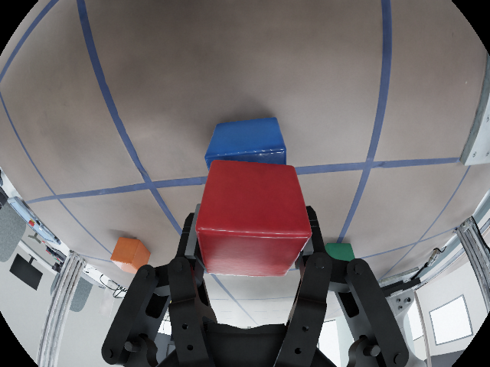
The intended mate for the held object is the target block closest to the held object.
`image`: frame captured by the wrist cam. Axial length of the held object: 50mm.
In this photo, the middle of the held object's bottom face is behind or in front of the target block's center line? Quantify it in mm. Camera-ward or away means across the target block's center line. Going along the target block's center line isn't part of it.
Behind, 4.1 mm
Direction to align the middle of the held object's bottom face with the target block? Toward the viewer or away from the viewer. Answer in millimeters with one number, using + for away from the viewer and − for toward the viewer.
-4.1
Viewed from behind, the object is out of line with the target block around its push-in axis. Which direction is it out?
Clockwise
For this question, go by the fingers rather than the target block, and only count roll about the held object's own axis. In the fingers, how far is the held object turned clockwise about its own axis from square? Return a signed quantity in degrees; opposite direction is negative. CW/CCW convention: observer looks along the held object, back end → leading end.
+11
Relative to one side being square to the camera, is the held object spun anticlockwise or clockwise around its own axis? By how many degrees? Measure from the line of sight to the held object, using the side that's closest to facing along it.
Clockwise, 5°
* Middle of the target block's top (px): (249, 183)
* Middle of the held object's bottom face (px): (250, 190)
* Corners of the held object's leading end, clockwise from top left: (212, 157), (294, 164), (278, 215), (214, 211)
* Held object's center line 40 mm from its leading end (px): (250, 243)
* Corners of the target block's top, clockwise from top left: (203, 156), (286, 148), (286, 205), (221, 210)
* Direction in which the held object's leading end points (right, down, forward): [0.02, -0.66, 0.75]
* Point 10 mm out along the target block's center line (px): (249, 194)
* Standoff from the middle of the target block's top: 2.2 mm
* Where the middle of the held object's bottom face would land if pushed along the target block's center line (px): (250, 188)
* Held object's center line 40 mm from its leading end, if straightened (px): (249, 243)
